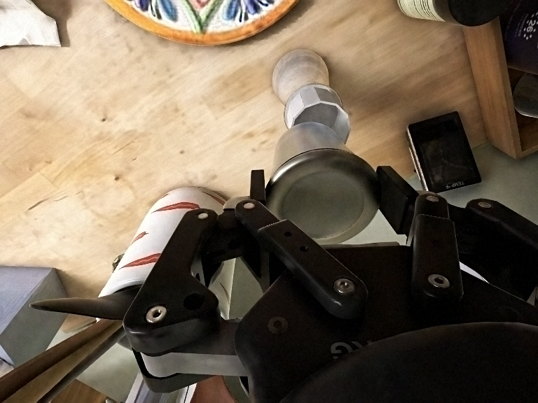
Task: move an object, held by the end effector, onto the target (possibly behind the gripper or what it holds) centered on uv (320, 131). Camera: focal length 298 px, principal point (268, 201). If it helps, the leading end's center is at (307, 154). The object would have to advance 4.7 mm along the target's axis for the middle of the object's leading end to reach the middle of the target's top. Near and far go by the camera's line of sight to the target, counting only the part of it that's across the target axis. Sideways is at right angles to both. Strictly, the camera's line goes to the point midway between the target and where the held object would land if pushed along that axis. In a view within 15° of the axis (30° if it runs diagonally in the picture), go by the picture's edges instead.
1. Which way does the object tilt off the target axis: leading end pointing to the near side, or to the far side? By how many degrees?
near side, 3 deg

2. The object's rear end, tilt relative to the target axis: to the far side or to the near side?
far side

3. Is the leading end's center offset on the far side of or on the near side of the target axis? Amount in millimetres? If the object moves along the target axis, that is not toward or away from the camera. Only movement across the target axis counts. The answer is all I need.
far side, 11 mm

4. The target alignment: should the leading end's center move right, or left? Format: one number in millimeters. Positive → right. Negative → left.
13

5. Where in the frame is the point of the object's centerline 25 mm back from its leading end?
(312, 172)

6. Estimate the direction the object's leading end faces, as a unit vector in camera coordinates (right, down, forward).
[-0.03, -0.59, 0.81]

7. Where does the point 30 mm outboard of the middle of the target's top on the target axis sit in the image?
(327, 149)

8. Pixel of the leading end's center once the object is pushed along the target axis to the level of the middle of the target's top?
(306, 151)
